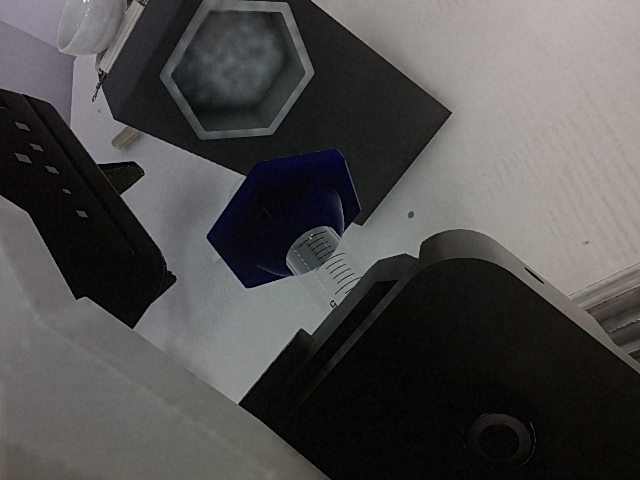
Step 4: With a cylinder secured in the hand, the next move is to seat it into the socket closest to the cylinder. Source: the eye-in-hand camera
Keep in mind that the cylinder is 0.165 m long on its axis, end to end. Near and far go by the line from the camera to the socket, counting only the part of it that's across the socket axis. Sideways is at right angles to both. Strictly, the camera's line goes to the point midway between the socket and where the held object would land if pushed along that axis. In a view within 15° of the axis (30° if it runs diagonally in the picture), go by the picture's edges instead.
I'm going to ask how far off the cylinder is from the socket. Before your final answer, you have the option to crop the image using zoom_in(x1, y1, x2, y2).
zoom_in(50, 0, 440, 390)
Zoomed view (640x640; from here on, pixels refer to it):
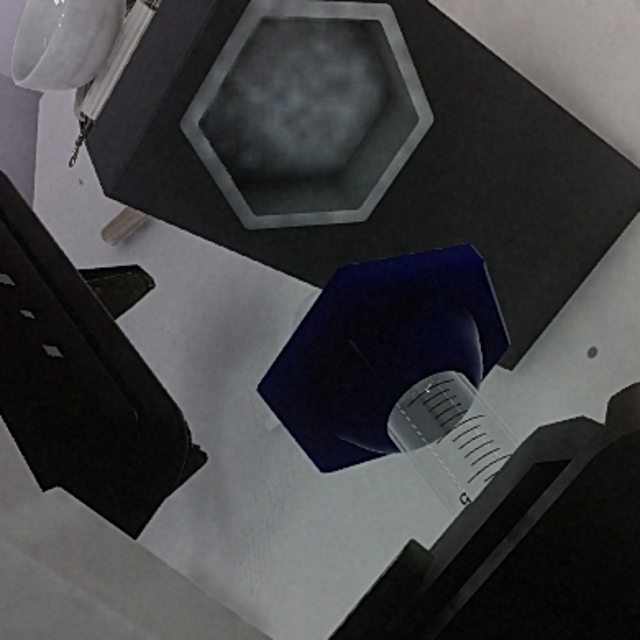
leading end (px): [387, 356]
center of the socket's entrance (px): [315, 122]
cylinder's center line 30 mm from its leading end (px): [464, 451]
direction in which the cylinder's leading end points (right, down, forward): [-0.53, -0.63, 0.57]
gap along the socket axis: 89.2 mm
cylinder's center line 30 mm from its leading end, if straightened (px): [449, 448]
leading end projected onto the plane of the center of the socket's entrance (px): [262, 170]

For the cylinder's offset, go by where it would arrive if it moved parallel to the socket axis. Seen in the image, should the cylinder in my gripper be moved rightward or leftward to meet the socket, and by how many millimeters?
Rightward, 19.6 mm

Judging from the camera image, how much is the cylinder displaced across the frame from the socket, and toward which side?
19.6 mm toward the left

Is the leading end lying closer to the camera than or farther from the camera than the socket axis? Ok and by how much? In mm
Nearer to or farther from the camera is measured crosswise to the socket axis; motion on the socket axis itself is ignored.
farther, 2.1 mm

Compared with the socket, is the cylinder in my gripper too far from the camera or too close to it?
It's too far from the camera.

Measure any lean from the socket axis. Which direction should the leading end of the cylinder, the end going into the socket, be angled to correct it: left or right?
right

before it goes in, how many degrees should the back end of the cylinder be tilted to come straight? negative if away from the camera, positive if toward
+7°

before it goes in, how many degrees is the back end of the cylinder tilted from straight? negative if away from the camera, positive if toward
-7°
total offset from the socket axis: 19.7 mm
